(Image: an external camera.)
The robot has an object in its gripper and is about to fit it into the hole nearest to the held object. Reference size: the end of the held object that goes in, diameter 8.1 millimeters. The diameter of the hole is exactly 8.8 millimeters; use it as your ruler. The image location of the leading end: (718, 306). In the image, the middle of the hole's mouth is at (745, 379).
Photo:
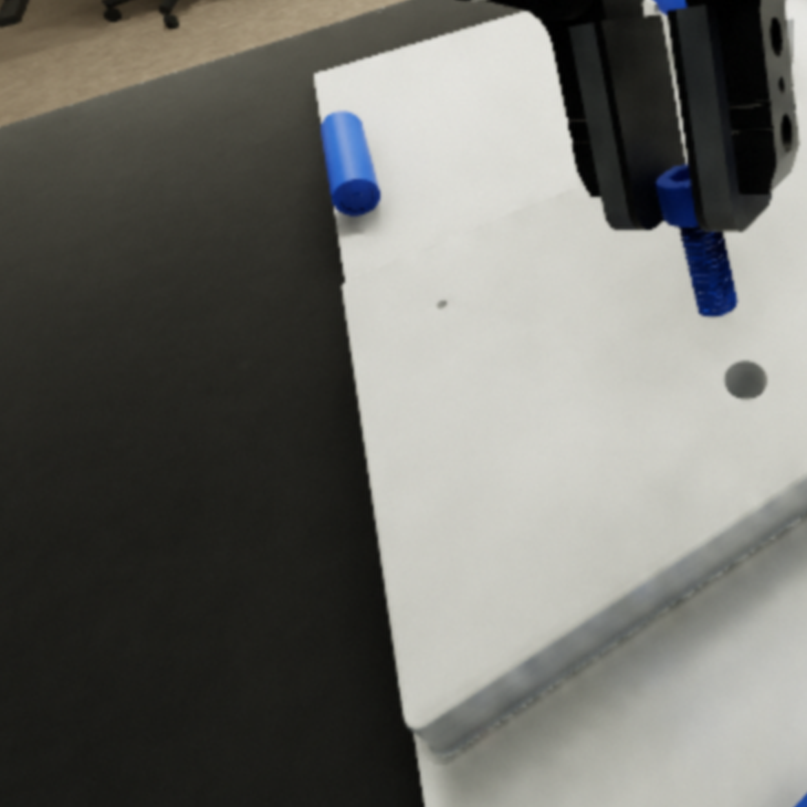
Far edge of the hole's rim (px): (744, 361)
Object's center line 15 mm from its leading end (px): (702, 237)
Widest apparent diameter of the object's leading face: 41 px
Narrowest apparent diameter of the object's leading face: 22 px
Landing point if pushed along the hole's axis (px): (723, 373)
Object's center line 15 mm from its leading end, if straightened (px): (713, 252)
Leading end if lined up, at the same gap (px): (742, 312)
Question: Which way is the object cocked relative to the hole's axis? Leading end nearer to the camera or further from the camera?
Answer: Nearer
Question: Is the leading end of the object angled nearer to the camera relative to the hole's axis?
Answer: Yes
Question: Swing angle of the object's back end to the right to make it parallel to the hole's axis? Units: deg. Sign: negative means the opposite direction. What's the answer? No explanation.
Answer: 7.2
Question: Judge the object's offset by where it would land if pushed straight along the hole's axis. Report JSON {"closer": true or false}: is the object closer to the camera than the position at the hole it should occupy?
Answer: {"closer": false}
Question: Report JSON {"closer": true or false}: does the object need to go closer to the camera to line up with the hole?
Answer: {"closer": true}
